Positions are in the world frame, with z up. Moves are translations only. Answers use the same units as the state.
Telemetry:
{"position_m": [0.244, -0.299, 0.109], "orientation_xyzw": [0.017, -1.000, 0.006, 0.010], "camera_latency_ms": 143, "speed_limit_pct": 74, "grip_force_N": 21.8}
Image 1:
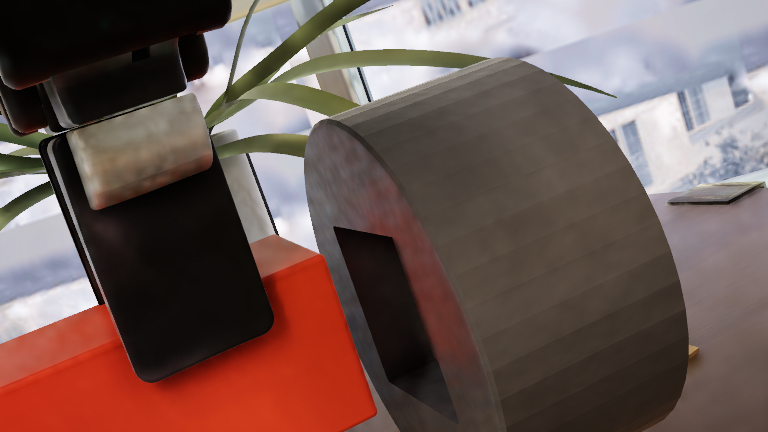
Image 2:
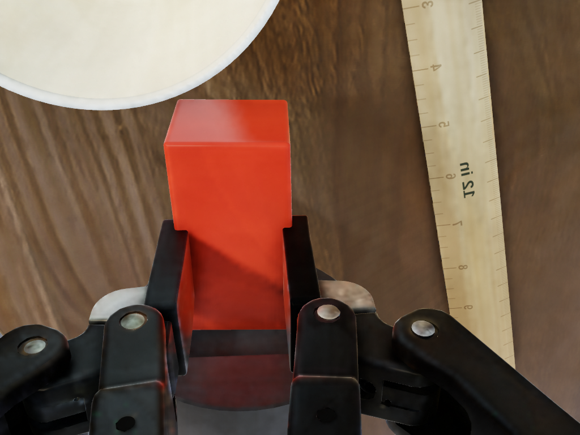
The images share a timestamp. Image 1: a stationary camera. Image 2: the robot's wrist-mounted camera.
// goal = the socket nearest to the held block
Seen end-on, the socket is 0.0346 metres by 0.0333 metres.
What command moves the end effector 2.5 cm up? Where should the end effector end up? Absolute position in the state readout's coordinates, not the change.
[0.244, -0.299, 0.134]
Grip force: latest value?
21.8 N
